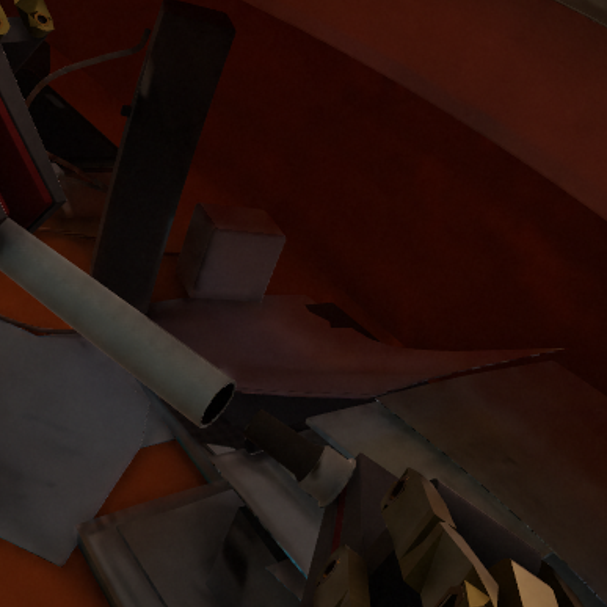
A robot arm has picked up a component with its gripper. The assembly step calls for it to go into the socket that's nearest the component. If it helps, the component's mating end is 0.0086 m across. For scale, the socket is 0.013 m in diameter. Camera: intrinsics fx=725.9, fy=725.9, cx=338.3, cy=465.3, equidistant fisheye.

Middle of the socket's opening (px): (218, 404)
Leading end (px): (251, 420)
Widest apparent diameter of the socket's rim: 51 px
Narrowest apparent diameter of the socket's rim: 15 px
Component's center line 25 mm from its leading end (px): (330, 478)
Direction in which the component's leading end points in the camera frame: [-0.79, -0.58, -0.21]
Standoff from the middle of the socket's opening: 10.2 mm
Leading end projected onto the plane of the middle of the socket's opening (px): (219, 397)

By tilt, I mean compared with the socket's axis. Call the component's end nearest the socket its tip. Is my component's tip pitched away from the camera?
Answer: No.

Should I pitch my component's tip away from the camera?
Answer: Yes.

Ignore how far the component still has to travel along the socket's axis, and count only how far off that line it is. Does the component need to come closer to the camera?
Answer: No.

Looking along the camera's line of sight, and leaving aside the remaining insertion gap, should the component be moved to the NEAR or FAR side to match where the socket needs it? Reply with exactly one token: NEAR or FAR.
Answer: FAR
